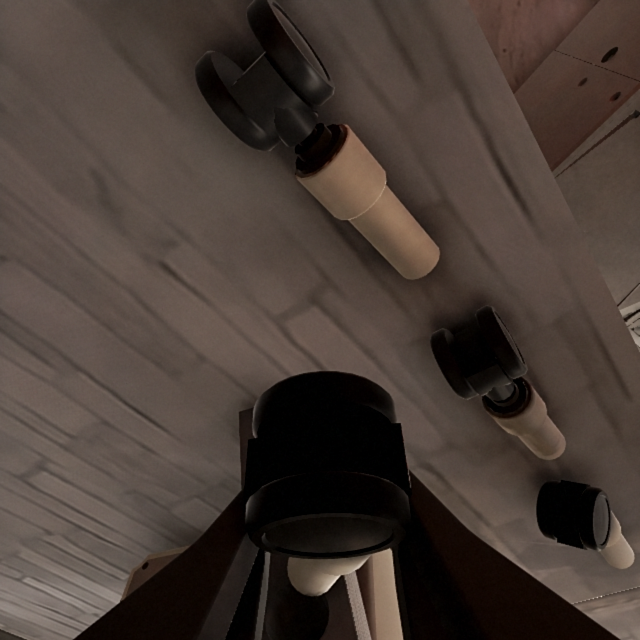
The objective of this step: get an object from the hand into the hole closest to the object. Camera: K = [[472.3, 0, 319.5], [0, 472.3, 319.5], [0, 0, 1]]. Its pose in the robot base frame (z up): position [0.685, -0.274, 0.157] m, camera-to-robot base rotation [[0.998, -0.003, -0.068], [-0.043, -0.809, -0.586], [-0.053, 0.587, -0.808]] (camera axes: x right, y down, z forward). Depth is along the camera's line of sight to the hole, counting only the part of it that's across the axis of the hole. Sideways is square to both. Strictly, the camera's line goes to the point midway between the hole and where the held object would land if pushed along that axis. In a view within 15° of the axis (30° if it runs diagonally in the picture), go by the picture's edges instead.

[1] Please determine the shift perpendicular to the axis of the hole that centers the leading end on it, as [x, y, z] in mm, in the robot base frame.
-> [-4.7, -0.9, 11.8]
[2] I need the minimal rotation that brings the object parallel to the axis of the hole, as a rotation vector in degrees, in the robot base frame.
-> [-13, -2, 23]
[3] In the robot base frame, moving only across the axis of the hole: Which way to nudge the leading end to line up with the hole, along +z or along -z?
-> +z
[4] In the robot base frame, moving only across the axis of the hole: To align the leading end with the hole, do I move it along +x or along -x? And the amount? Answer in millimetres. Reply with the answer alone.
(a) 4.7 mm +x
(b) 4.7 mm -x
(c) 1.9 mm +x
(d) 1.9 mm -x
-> b
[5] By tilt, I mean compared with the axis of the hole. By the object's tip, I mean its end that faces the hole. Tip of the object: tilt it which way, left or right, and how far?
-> 12° to the right
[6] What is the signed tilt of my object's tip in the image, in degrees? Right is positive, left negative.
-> -12°
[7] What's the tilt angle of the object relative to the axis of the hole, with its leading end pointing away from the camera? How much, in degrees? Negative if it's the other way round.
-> 24
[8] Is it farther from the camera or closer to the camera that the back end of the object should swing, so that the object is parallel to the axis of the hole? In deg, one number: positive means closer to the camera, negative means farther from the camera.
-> -24
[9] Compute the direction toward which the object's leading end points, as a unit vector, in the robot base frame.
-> [-0.22, -0.95, -0.22]
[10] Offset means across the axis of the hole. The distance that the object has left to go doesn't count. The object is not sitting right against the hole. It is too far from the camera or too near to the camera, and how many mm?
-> Too far from the camera, by 7.4 mm.
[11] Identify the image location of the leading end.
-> [311, 568]
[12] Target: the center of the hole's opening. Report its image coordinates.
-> [297, 615]
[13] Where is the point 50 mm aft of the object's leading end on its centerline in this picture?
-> [344, 516]
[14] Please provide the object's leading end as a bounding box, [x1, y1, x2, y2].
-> [287, 541, 336, 596]
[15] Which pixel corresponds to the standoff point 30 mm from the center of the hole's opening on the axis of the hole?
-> [268, 565]
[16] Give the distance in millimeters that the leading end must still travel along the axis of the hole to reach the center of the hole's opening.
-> 4.0 mm
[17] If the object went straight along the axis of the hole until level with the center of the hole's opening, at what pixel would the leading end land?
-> [314, 574]
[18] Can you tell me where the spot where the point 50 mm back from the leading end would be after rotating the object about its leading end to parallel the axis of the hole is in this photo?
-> [265, 471]
